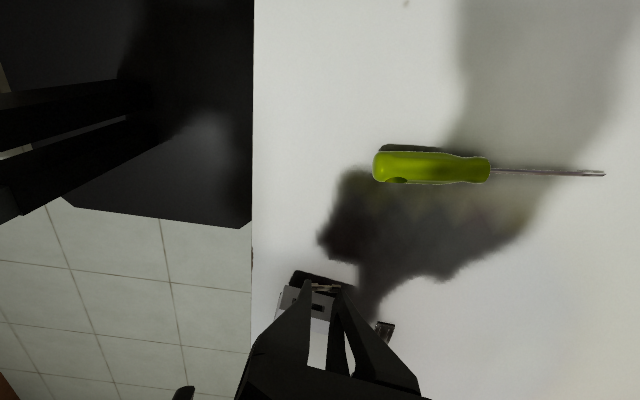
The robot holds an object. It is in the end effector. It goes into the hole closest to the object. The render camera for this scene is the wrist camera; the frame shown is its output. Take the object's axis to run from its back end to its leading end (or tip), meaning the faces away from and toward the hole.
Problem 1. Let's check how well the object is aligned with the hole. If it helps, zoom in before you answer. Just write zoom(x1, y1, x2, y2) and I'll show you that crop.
zoom(250, 270, 350, 370)
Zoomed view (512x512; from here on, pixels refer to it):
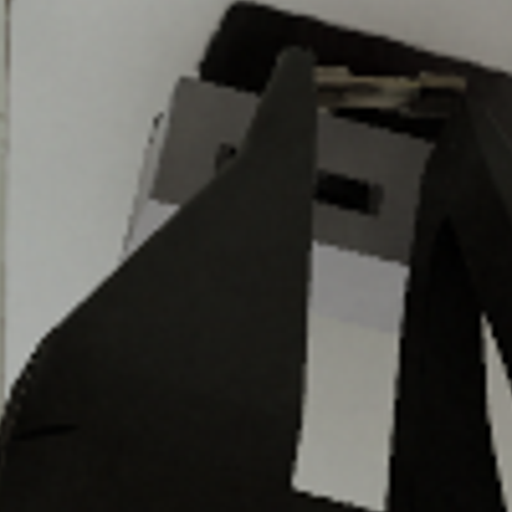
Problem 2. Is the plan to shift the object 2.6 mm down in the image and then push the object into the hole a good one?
No. That move goes the wrong way. Swing the object's back end 6° up in the image, pivoting on its leading end. Turn it 12° clockwise, as seen from its back end. Shift the object 2.6 mm up in the image. Then slide it straight in.
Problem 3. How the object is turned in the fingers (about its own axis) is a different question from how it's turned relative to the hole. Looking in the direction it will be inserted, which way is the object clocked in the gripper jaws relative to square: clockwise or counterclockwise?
Counterclockwise
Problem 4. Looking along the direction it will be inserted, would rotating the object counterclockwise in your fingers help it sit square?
No
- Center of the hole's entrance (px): (299, 180)
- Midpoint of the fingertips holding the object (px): (369, 109)
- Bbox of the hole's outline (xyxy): [225, 147, 371, 212]
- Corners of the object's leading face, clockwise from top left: (284, 91), (439, 100), (440, 121), (284, 112)
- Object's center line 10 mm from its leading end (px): (385, 80)
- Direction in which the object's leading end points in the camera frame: [-0.27, 0.56, 0.78]
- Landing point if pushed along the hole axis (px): (302, 198)
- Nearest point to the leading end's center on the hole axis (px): (359, 86)
